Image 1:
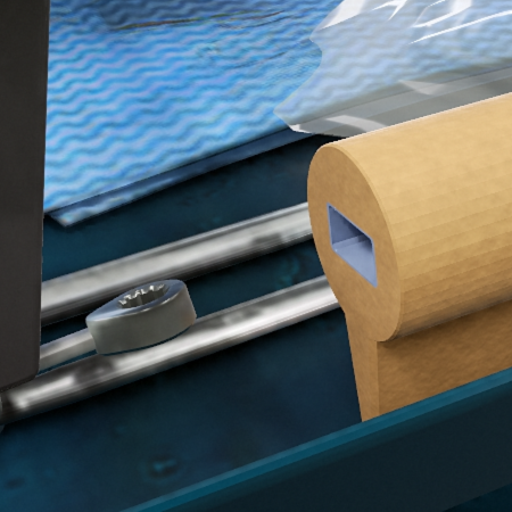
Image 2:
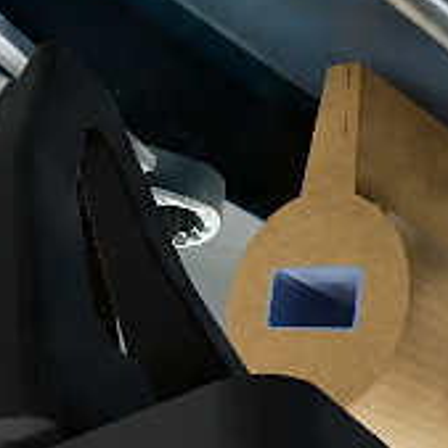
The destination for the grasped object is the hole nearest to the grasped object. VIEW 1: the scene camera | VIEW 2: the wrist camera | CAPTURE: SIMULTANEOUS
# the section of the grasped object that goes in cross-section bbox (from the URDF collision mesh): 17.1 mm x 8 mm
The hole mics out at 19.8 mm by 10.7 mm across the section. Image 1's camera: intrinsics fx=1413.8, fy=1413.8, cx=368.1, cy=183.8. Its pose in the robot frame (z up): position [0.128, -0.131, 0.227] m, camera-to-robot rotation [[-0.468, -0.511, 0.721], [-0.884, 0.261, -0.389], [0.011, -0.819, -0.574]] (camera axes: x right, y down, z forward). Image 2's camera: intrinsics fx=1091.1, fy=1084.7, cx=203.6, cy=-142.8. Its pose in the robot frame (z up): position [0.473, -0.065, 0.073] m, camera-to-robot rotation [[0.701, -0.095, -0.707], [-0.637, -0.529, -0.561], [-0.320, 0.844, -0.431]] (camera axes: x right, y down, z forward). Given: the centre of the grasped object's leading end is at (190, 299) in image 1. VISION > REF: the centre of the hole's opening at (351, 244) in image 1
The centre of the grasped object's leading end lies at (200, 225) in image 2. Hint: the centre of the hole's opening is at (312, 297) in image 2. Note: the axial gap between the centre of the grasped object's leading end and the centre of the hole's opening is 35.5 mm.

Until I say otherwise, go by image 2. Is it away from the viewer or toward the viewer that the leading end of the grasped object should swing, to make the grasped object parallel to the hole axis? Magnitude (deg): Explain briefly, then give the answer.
If it were straight, the grasped object would be seen about 46° from end-on
It's seen about 44° from end-on
Its rear end leans 46 - 44 = 2° toward the viewer, so its leading end points away from the viewer
So: 2° toward

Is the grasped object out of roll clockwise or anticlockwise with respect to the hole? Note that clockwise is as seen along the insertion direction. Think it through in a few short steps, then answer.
Across its leading end, its midline runs from (176, 232) to (224, 218)
Matched to the hole, that would run from (178, 225) to (223, 225)
So it's rolled about 14° anticlockwise
So: anticlockwise
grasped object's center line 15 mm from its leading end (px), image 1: (118, 327)
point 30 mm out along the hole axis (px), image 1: (217, 286)
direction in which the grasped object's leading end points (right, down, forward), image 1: [0.90, -0.35, 0.25]
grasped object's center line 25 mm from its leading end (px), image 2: (115, 151)
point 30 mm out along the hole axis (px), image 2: (212, 246)
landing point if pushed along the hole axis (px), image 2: (319, 288)
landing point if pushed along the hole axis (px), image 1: (349, 249)

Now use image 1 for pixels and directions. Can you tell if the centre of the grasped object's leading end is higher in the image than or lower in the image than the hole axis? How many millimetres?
0.8 mm lower

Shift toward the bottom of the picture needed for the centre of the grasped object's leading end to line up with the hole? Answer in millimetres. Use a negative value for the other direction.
-0.8
